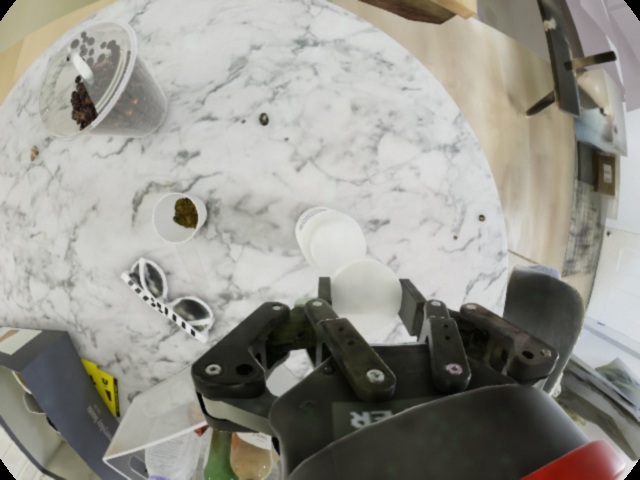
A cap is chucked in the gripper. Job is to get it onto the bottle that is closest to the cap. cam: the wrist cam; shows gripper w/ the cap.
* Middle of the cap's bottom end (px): (362, 294)
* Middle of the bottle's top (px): (340, 250)
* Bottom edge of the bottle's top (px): (340, 276)
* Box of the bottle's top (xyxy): [313, 223, 366, 276]
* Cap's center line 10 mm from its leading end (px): (365, 298)
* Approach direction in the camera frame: [-0.17, -0.19, 0.97]
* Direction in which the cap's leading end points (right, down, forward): [-0.01, -0.04, 1.00]
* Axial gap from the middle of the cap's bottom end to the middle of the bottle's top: 34.1 mm
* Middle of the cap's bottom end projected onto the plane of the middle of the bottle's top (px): (348, 277)
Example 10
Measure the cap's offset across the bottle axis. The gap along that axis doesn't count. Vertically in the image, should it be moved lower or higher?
Higher
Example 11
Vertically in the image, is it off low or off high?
Low
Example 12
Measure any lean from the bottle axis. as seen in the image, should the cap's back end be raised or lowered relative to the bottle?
it should be lowered.
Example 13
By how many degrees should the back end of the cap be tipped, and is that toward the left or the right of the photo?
9°, toward the right.
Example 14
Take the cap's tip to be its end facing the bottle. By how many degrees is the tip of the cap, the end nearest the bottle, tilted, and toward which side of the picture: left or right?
9° to the right
